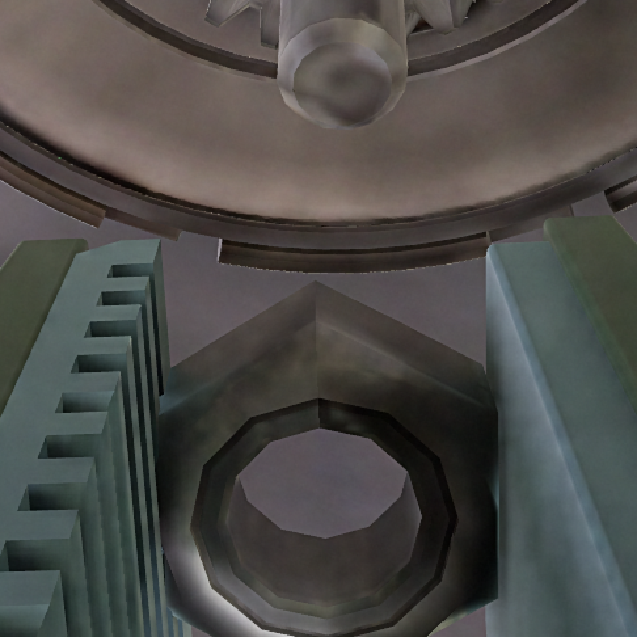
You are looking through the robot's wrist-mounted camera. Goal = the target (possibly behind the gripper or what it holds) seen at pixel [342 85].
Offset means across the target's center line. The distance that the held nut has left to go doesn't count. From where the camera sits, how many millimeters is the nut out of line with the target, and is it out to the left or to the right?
1.1 mm, to the left
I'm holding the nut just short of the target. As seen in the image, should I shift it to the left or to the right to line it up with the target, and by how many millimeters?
To the right, 1.1 mm
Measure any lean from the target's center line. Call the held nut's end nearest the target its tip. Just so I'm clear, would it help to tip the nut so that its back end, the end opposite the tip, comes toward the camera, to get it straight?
No
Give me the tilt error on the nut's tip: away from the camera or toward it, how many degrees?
Away from the camera, 24°
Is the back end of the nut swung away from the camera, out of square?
No
